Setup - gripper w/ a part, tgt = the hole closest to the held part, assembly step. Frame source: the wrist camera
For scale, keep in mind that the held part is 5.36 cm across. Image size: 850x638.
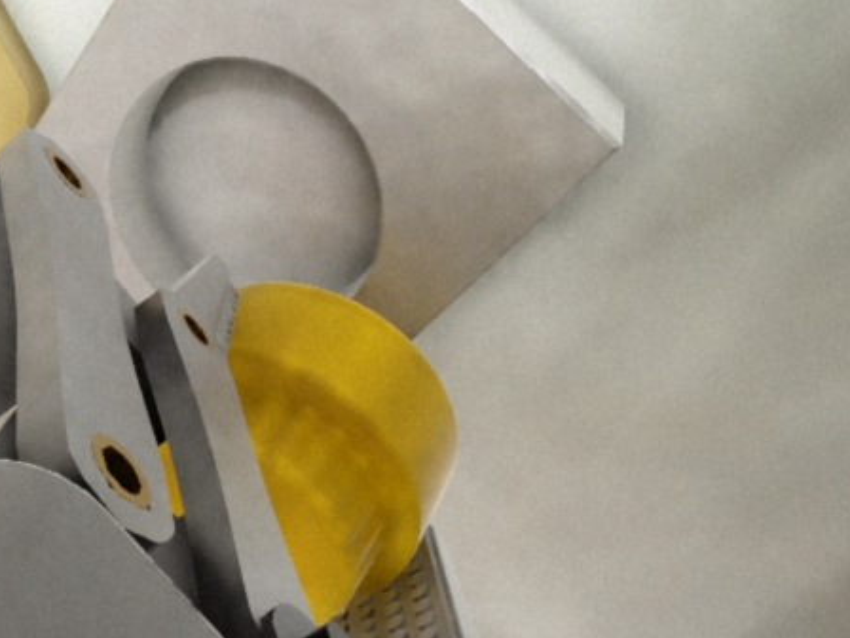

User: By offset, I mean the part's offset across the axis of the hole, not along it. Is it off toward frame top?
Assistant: No
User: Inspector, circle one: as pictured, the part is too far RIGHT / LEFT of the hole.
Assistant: Right
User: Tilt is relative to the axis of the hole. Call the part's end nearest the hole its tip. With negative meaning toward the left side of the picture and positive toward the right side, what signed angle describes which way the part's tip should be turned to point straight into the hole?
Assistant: -8°
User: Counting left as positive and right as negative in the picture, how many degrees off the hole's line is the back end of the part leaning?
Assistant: 8°
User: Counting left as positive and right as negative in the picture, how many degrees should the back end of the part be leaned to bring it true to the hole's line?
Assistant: -8°
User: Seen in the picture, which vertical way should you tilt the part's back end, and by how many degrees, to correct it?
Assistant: Up, 10°
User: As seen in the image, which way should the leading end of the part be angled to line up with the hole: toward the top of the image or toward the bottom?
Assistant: bottom
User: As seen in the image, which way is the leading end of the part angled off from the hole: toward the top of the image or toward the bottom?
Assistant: top
